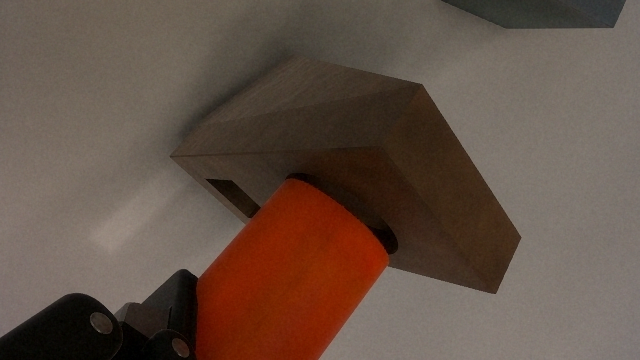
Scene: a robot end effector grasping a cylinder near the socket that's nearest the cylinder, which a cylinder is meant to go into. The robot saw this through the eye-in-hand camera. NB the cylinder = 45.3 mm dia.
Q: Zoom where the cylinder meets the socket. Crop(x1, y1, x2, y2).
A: crop(120, 0, 480, 360)
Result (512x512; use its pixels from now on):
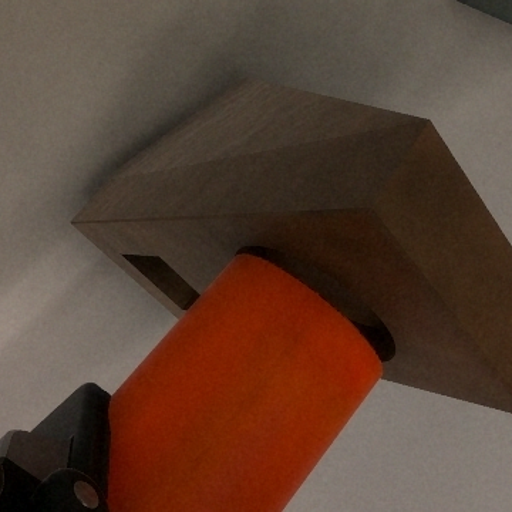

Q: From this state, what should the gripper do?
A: Swing the cylinder's back end 5° right and 4° to the near side, pivoting on its leading end. Shift the cylinder 4.4 mm to the far side. Then guide it straight in.
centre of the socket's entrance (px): (311, 307)
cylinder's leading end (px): (306, 316)
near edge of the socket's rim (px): (331, 277)
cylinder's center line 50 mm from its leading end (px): (167, 488)
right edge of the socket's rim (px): (390, 359)
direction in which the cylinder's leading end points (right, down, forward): [0.62, -0.73, 0.29]
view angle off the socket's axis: 71°
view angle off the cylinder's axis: 76°
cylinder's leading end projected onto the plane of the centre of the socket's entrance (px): (315, 302)
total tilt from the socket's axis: 7°
